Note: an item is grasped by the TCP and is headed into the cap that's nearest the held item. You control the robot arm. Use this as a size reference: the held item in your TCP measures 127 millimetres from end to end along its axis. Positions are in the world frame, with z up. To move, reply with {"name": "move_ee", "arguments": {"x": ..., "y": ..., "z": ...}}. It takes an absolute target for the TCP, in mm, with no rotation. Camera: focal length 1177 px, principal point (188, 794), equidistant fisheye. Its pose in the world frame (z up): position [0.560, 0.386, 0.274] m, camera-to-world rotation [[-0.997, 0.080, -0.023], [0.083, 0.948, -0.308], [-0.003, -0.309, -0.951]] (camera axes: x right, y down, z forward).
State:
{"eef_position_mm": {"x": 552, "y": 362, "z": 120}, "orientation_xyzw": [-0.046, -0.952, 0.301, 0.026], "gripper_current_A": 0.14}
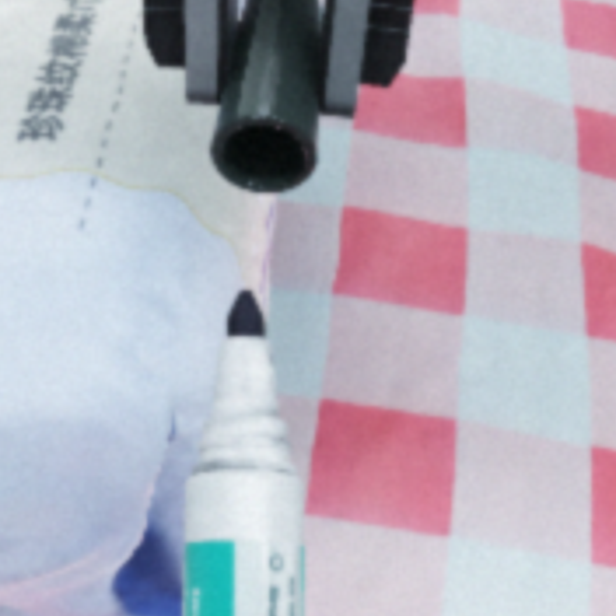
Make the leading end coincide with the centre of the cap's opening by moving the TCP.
{"name": "move_ee", "arguments": {"x": 546, "y": 332, "z": 118}}
